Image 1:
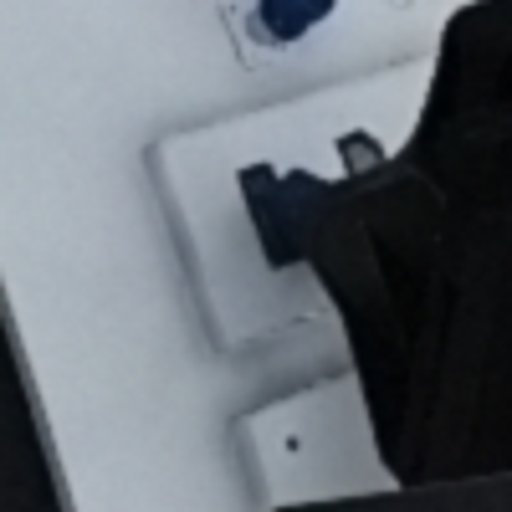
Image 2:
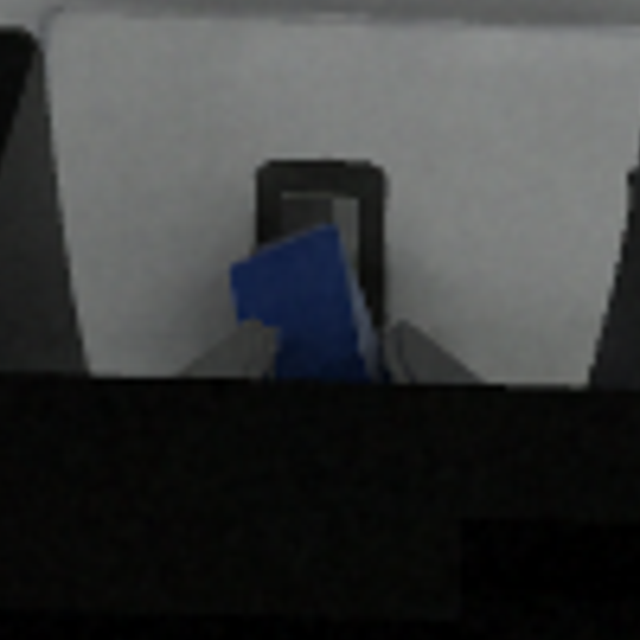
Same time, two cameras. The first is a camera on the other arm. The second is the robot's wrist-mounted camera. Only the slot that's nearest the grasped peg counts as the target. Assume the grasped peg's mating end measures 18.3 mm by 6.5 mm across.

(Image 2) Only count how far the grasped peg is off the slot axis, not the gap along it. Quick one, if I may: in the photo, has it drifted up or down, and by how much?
Down, 2.2 mm
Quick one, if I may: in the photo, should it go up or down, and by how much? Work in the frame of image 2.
Up, 2.2 mm
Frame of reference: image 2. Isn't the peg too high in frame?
No
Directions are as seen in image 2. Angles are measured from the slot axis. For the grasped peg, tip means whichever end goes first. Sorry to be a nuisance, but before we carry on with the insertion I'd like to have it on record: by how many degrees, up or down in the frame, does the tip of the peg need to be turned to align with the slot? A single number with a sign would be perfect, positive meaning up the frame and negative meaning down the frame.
-14°
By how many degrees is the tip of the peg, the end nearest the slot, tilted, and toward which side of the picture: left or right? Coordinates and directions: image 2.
13° to the right
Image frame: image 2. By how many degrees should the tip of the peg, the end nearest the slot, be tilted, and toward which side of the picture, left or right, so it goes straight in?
13° to the left
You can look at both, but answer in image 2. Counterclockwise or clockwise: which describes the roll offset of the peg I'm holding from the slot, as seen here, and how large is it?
Counterclockwise, 23°.
